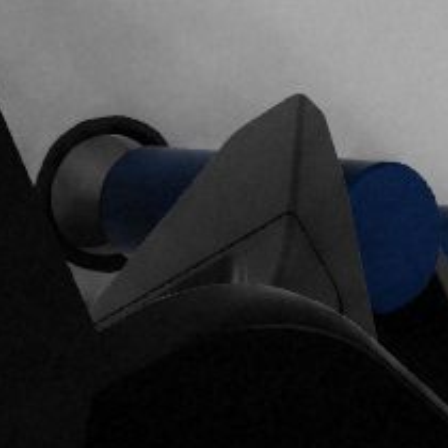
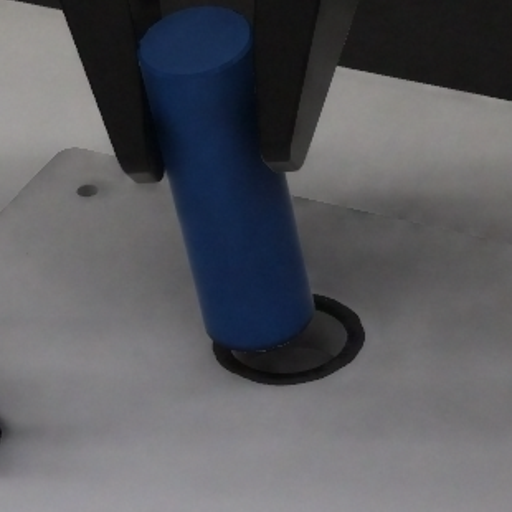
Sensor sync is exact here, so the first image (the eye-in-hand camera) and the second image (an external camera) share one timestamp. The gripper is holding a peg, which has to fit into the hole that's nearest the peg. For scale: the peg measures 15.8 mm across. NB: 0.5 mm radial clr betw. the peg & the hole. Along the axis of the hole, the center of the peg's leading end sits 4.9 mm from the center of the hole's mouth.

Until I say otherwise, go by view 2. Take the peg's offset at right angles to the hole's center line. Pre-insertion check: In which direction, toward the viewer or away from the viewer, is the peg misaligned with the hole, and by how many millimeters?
Toward the viewer, 1.1 mm

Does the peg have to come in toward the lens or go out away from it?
out

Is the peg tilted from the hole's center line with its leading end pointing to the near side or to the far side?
Far side

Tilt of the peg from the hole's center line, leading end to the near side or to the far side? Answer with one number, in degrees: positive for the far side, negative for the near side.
5

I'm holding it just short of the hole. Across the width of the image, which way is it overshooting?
To the left.

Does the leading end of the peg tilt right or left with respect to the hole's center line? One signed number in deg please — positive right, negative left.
6

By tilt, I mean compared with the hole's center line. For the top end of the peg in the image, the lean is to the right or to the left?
left

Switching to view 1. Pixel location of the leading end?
(148, 203)

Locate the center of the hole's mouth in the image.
(109, 195)

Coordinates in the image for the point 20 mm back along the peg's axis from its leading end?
(230, 215)

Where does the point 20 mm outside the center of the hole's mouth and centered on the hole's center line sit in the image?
(168, 210)

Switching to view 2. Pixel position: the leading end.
(259, 316)

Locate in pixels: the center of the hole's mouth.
(287, 337)

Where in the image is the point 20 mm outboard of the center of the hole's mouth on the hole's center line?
(277, 221)

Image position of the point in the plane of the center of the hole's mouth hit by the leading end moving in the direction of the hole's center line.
(262, 344)

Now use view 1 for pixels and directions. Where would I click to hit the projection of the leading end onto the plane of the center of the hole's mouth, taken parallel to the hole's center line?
(134, 200)

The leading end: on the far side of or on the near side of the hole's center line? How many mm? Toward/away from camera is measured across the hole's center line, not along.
Far side, 3.8 mm

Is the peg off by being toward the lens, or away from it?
Away from the lens, 3.8 mm.
